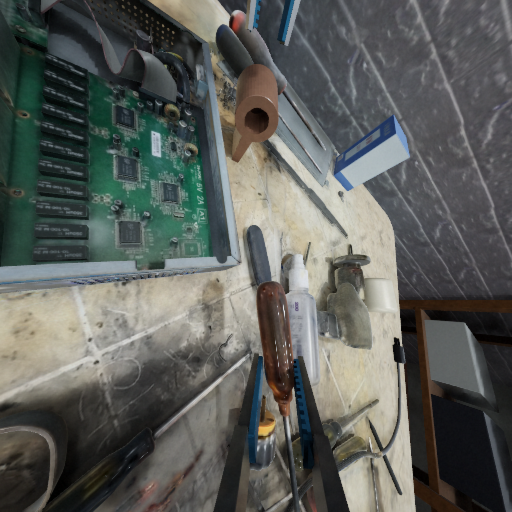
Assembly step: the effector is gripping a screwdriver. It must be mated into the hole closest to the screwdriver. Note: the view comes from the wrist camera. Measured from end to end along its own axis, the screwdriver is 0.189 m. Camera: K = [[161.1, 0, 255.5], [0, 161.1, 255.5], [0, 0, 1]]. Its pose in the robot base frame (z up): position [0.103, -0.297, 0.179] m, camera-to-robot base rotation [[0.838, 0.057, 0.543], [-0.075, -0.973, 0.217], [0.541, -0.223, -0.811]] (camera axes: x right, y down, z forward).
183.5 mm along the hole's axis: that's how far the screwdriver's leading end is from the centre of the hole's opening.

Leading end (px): (268, 281)
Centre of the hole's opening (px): (256, 122)
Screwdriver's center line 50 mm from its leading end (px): (276, 348)
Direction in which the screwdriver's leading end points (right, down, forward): [-0.11, -0.97, 0.23]
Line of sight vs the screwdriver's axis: 86°
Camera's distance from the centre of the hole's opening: 24.2 cm
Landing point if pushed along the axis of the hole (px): (266, 118)
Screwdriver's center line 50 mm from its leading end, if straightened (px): (269, 349)
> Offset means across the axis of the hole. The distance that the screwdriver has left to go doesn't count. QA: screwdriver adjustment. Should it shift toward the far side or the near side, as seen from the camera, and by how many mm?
Far side, 4.0 mm
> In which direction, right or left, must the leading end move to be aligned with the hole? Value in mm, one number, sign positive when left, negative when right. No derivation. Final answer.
11.6
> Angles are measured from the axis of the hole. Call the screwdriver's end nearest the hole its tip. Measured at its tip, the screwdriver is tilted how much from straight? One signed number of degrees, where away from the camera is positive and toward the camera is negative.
-3°
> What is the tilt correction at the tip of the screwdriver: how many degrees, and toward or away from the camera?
3° away from the camera
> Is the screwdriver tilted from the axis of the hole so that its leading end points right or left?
Left
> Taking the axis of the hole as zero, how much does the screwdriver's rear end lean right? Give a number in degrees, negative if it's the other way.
7
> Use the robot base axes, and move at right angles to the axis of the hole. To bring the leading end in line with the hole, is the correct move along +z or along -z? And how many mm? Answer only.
-z, 9.9 mm
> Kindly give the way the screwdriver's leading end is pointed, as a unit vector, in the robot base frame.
[-0.02, 1.00, -0.03]
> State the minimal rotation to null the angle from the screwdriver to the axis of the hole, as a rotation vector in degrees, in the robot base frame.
[2, 0, -7]
